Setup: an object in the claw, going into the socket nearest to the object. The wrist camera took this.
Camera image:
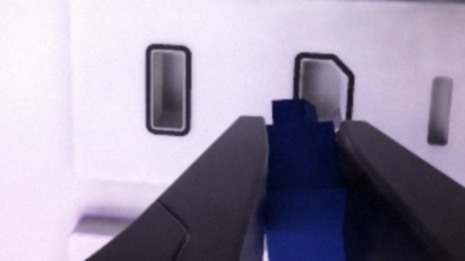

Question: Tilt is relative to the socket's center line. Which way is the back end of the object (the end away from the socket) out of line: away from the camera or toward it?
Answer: Away from the camera
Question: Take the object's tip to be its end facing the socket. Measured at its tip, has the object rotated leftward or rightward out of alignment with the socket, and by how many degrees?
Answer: Leftward, 3°
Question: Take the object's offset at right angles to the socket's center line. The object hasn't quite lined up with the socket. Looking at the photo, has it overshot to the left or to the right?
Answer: It has overshot to the left.
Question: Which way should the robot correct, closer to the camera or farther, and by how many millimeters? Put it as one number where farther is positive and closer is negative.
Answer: +4.6 mm
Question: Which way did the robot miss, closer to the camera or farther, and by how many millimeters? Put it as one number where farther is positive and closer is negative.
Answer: -4.6 mm
